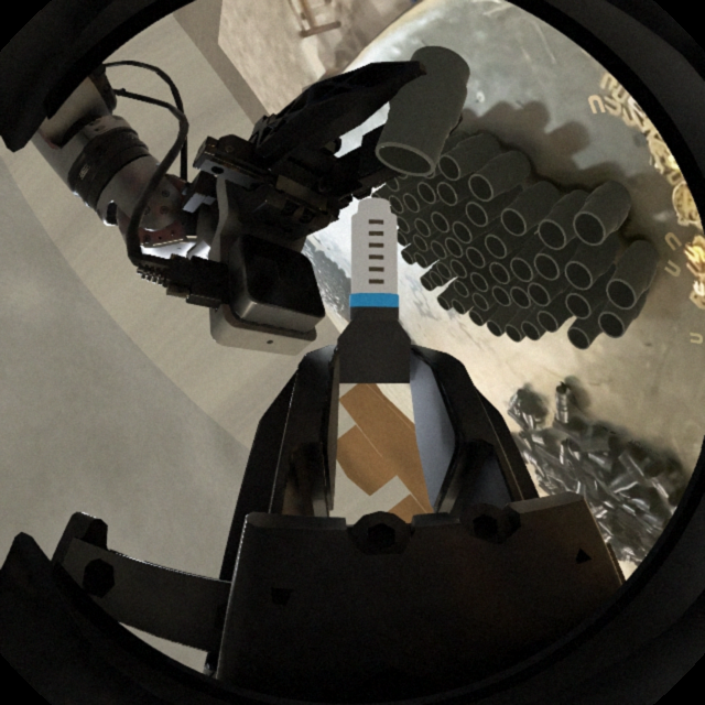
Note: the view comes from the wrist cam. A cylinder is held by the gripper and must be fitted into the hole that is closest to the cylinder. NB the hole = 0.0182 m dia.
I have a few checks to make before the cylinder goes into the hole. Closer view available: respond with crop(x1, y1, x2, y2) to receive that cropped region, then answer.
crop(220, 60, 550, 390)
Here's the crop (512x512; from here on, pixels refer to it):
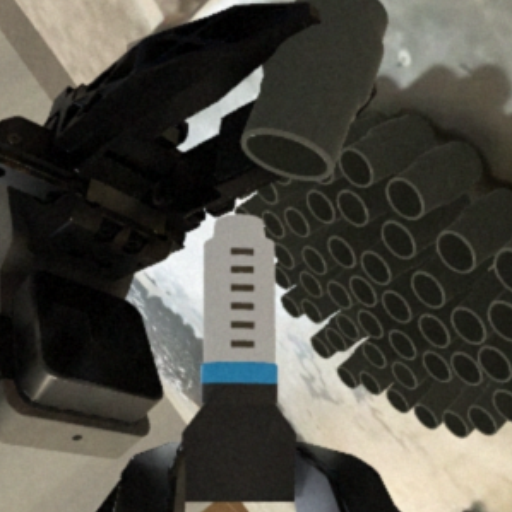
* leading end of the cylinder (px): [238, 222]
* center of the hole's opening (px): [285, 157]
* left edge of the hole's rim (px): [244, 143]
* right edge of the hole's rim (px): [326, 173]
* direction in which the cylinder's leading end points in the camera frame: [0.00, -0.99, -0.13]
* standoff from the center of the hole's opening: 18.1 mm
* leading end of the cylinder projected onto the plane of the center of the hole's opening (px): [266, 151]
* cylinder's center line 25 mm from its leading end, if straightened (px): [198, 332]
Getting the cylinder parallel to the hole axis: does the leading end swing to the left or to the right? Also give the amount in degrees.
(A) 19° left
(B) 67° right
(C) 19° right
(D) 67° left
C
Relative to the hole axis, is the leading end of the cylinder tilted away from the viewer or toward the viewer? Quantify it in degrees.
2° away
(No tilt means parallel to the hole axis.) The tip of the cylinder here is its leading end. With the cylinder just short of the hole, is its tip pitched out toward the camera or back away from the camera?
Back away from the camera
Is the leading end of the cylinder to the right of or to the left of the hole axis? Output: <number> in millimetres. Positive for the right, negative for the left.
-4.5
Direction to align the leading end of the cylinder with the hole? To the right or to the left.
right
